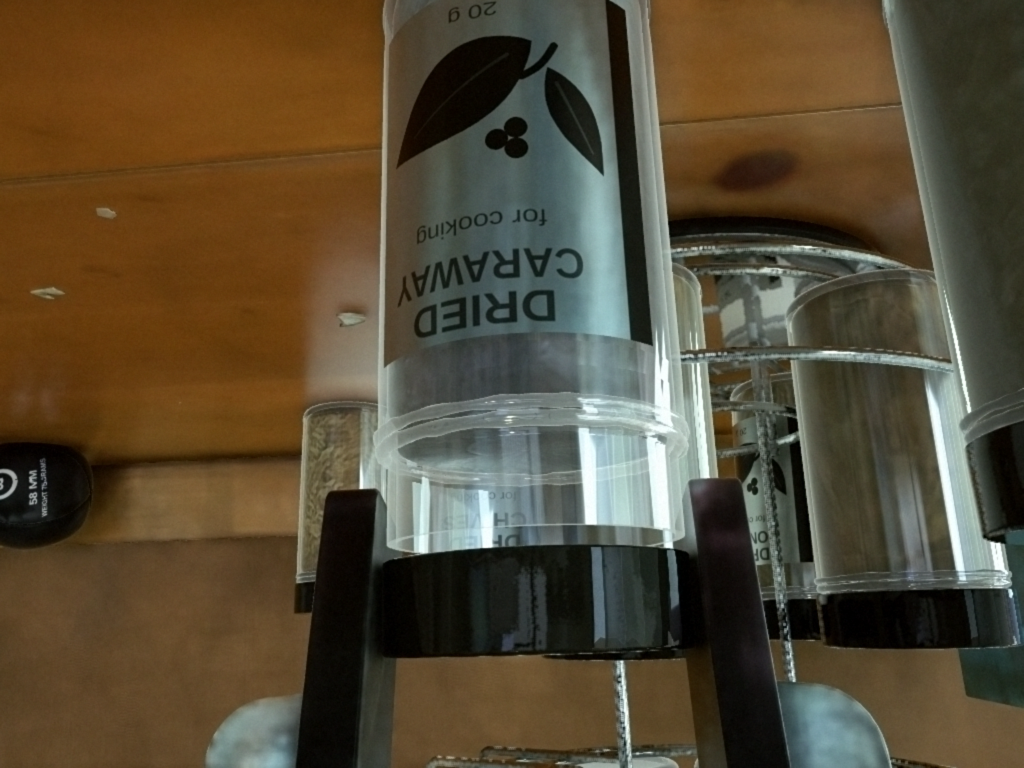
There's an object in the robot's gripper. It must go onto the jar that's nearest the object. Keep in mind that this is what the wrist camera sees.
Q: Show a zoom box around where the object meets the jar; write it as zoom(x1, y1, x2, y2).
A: zoom(250, 168, 850, 768)
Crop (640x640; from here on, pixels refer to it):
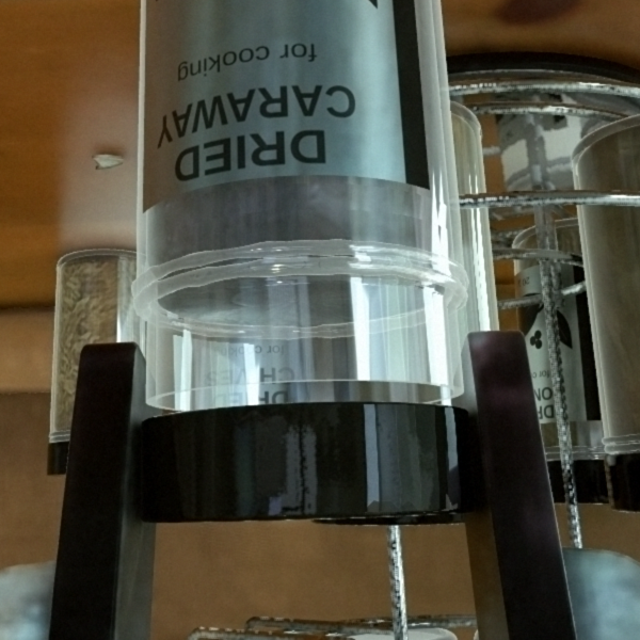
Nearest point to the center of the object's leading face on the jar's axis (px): (304, 414)
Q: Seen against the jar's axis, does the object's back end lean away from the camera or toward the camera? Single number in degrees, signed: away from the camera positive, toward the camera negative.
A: 0
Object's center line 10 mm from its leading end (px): (307, 496)
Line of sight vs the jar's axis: 84°
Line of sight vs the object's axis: 85°
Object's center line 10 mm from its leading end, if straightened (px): (307, 496)
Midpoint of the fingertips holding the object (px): (302, 354)
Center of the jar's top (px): (304, 399)
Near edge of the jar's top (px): (303, 380)
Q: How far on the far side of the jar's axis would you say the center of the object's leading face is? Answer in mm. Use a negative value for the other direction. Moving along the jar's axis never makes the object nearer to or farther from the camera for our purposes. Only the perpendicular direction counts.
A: 8.5
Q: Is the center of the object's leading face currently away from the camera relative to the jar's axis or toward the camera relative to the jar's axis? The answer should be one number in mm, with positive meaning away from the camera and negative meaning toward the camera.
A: 8.5
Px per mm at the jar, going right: 7.9
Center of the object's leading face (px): (304, 419)
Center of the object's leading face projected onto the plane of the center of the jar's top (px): (304, 406)
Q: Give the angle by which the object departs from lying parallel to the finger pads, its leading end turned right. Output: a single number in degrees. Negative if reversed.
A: 0
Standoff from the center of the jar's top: 1.8 mm
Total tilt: 0°
